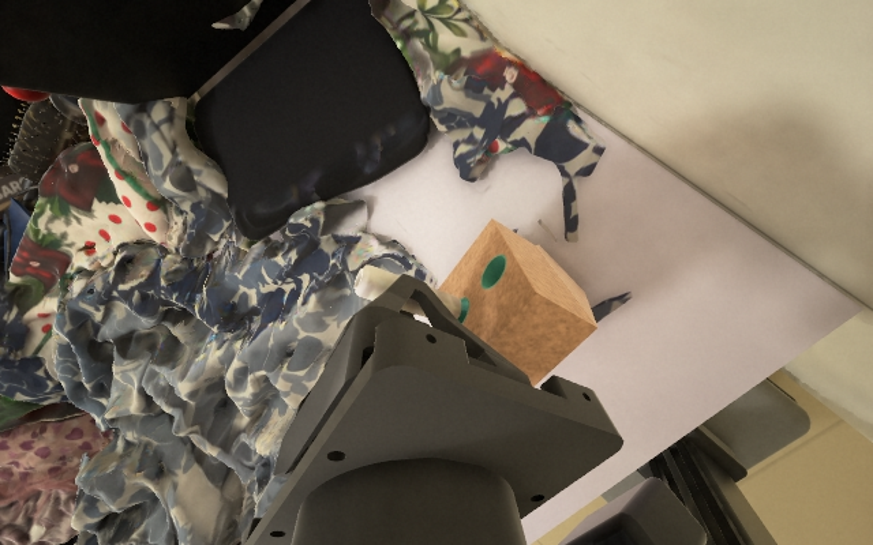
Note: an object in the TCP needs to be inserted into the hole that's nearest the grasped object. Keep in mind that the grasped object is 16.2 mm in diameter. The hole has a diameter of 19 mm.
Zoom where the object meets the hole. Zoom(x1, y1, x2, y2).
zoom(370, 240, 510, 380)
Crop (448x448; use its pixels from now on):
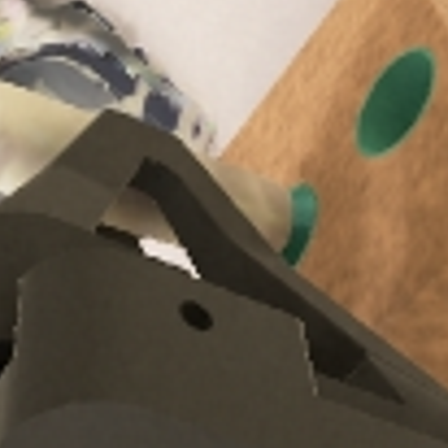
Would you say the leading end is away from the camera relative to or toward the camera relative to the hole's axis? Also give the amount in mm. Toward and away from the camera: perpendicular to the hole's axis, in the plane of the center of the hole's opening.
2.1 mm toward
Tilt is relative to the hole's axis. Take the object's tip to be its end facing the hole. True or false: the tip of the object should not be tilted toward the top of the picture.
True
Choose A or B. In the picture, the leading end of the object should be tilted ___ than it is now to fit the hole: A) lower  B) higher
A
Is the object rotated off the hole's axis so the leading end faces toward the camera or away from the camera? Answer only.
Away
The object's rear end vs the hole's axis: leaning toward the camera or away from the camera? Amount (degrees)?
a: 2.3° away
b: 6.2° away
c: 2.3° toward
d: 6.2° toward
d
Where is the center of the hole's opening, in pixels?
[283, 236]
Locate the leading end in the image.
[274, 229]
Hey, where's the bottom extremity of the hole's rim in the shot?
[259, 284]
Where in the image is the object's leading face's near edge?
[294, 238]
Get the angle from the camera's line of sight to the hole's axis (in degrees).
64.2
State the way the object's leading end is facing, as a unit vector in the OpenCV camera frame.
[0.84, 0.33, 0.44]
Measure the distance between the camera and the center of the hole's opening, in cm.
19.2 cm
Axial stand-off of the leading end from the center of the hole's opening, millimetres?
3.2 mm
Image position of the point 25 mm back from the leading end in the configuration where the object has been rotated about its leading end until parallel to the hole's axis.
[153, 169]
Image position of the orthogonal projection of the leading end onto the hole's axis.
[268, 229]
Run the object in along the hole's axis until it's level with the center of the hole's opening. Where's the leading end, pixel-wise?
[289, 236]
